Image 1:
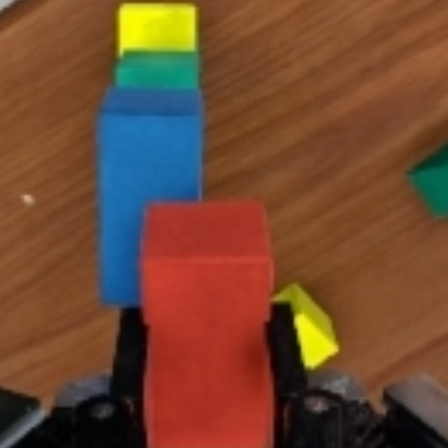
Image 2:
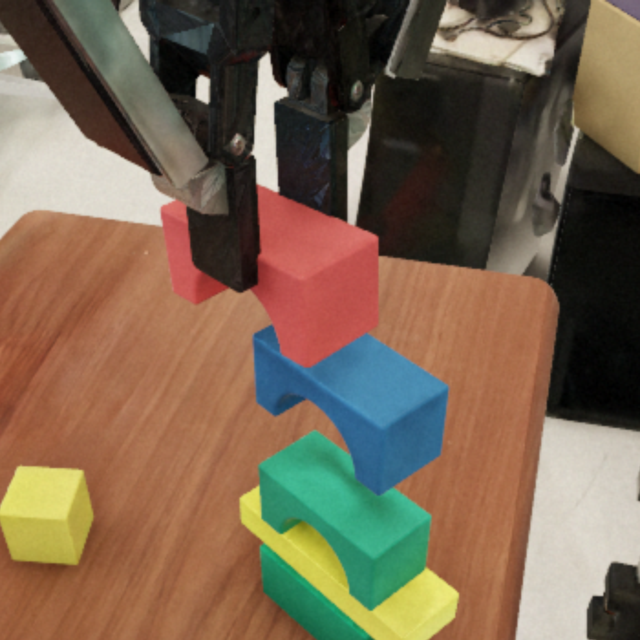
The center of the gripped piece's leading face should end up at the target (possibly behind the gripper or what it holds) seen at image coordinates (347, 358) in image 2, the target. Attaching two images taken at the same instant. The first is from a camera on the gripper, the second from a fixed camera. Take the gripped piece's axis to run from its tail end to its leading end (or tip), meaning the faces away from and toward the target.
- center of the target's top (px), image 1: (148, 216)
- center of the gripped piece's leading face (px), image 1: (205, 298)
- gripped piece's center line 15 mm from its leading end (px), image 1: (206, 331)
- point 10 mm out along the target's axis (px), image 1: (146, 232)
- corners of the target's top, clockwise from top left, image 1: (96, 112), (203, 115), (197, 309), (99, 306)
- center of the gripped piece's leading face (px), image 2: (272, 309)
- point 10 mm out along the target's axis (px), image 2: (348, 332)
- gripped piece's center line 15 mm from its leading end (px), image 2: (269, 265)
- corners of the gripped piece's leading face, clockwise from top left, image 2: (171, 293), (243, 257), (380, 326), (307, 371)
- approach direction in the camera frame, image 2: [0.00, 0.73, 0.68]
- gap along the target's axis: 17.7 mm
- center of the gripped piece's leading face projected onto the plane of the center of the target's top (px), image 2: (274, 356)
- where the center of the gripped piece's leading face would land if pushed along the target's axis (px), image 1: (205, 267)
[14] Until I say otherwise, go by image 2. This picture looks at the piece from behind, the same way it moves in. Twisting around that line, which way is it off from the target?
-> Counterclockwise.
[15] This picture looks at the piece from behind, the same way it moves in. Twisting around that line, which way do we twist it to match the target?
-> Clockwise.
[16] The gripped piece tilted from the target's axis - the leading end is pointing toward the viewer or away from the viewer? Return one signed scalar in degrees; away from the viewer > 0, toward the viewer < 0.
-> -3
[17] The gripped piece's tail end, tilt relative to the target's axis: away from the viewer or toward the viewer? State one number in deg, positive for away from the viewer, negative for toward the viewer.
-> +3
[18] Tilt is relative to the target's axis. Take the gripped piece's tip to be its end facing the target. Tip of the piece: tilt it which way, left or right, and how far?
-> 2° to the left
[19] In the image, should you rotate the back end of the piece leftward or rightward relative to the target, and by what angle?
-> Rightward, 2°
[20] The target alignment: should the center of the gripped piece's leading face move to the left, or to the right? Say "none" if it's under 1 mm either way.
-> right
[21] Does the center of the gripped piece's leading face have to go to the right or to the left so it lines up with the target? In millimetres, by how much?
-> right, 22.7 mm
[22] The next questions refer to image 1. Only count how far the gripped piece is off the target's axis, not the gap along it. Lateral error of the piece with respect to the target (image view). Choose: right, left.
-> Right
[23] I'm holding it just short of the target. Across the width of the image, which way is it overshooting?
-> To the right.
